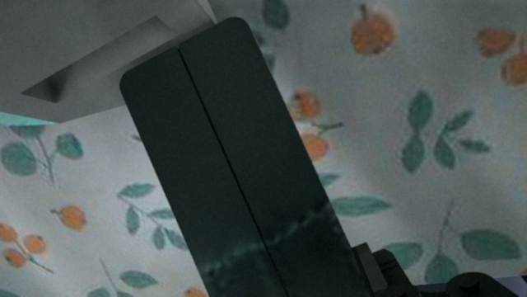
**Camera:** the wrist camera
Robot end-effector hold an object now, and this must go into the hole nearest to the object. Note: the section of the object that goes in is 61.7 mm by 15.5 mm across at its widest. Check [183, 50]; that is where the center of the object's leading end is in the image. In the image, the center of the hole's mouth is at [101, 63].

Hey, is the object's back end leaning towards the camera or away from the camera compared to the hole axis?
Away

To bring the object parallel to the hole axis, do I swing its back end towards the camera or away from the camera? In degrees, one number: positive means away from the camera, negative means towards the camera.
-6

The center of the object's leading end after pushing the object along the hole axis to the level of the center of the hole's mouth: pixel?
[179, 40]

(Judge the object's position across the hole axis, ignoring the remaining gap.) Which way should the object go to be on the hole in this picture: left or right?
left

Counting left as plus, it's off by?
-34.0 mm

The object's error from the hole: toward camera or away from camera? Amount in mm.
Away from camera, 1.2 mm.

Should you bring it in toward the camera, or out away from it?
In toward the camera

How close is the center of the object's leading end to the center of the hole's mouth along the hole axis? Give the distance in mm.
5.1 mm

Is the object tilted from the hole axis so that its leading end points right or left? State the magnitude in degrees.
Left, 1 deg

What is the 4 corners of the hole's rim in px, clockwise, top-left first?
[19, 93], [155, 15], [178, 35], [56, 103]

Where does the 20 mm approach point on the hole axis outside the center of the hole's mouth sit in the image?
[117, 105]
